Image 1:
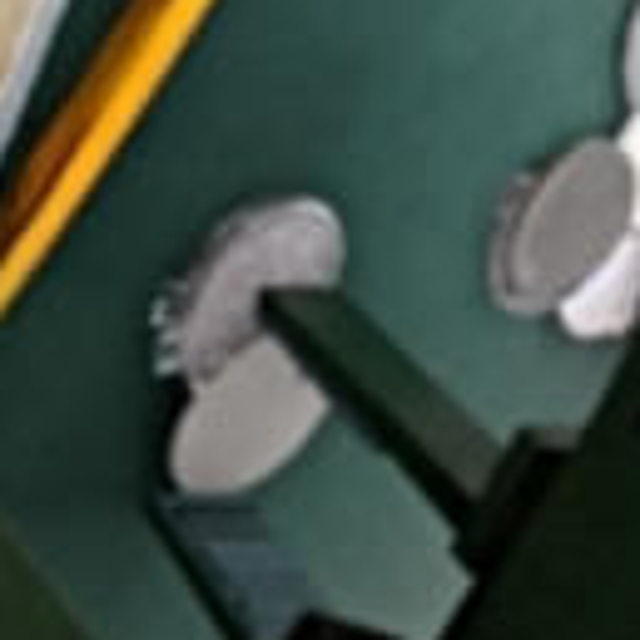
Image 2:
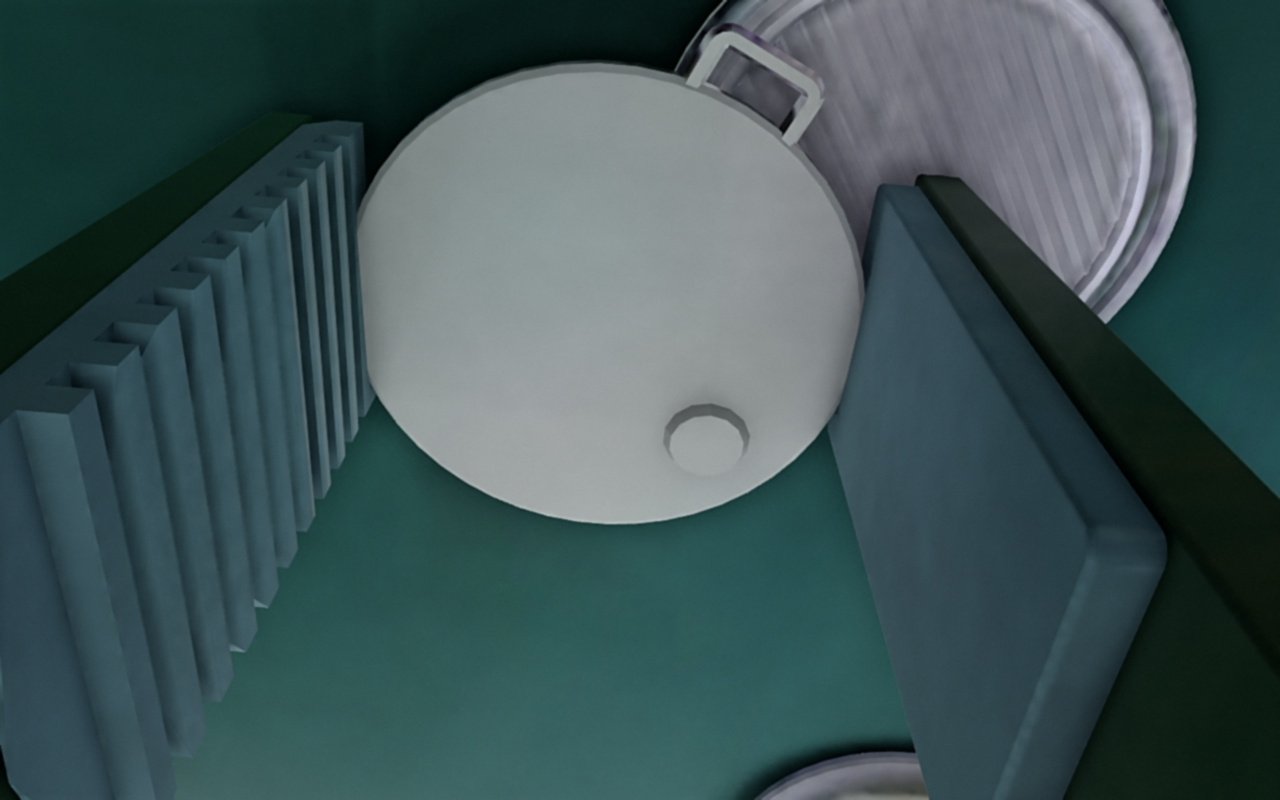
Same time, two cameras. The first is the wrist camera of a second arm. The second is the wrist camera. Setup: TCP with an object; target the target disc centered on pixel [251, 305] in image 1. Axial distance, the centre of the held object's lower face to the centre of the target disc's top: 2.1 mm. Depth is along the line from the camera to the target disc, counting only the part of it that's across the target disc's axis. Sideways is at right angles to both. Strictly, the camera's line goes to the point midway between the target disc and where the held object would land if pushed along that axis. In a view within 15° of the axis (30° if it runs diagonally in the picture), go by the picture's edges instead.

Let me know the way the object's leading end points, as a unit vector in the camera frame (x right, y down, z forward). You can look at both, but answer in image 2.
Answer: [0.05, -0.55, 0.83]
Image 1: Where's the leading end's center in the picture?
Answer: [248, 403]
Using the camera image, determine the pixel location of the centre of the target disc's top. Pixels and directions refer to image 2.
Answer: [906, 172]
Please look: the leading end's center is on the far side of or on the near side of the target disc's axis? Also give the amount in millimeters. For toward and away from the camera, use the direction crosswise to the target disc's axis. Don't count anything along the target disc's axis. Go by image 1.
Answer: 20.7 mm to the far side
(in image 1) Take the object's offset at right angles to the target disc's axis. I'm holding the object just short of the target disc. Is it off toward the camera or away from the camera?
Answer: It's off away from the camera.
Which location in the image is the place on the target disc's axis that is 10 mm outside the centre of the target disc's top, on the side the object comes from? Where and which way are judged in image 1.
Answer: [279, 335]
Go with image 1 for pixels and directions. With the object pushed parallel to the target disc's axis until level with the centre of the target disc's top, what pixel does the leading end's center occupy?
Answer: [243, 397]
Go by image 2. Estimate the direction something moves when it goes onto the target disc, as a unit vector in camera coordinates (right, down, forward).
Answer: [0.04, -0.56, 0.83]
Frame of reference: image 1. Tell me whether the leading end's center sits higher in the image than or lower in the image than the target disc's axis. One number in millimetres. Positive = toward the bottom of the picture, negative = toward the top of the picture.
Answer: 13.2
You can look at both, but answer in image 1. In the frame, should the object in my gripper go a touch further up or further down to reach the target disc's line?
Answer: up
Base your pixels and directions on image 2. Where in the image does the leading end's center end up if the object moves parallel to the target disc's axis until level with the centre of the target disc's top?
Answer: [619, 285]
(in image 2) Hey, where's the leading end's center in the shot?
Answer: [617, 297]
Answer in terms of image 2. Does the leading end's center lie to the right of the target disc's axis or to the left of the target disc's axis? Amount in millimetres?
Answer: 23.9 mm left
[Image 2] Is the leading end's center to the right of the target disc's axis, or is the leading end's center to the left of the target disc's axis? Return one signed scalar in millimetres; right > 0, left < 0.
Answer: -23.9
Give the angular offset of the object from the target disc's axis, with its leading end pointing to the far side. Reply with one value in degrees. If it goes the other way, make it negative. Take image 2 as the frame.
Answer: 0
